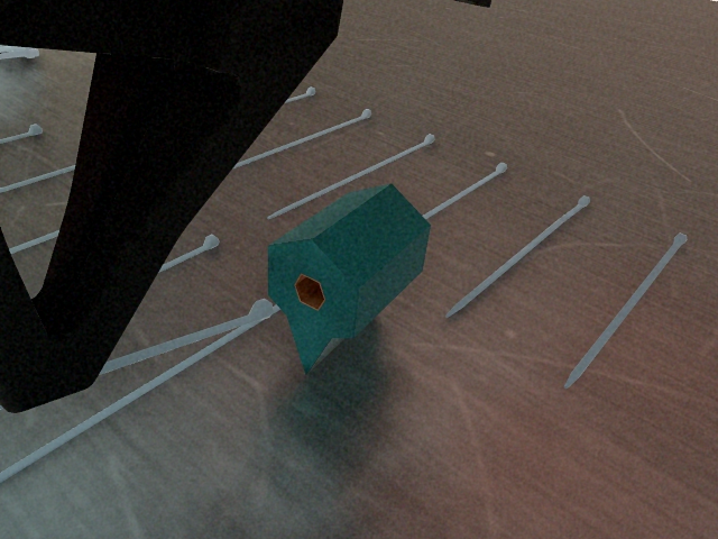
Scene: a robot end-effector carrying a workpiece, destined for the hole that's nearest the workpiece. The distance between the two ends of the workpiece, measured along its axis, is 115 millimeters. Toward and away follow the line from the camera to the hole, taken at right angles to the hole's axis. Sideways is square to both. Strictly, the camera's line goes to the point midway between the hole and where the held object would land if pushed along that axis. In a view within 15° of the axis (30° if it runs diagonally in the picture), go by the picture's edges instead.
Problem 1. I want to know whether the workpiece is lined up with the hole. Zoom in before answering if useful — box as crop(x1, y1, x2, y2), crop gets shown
crop(80, 190, 320, 430)
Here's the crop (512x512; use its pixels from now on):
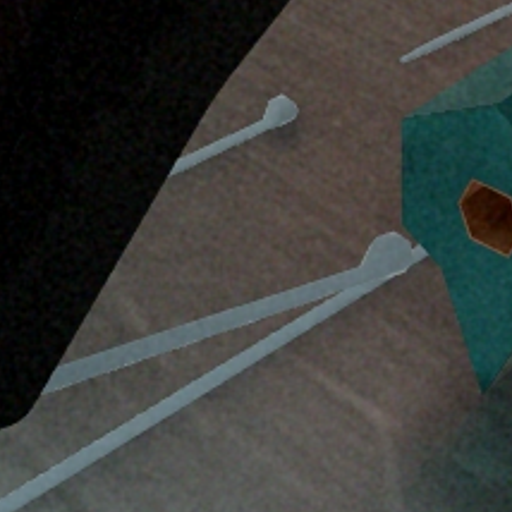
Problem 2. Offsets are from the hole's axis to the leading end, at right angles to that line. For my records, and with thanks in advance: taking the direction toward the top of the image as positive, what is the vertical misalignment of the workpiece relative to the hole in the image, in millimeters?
+3.1 mm
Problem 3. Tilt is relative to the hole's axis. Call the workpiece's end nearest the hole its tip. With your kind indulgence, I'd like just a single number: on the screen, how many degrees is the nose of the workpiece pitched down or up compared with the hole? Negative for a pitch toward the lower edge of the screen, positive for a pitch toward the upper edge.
-15°
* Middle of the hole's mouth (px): (490, 218)
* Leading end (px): (407, 249)
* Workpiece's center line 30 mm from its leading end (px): (172, 327)
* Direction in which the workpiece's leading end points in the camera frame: [0.62, -0.20, 0.76]
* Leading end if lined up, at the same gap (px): (419, 275)
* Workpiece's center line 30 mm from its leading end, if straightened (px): (203, 406)
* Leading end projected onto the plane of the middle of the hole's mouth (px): (479, 193)
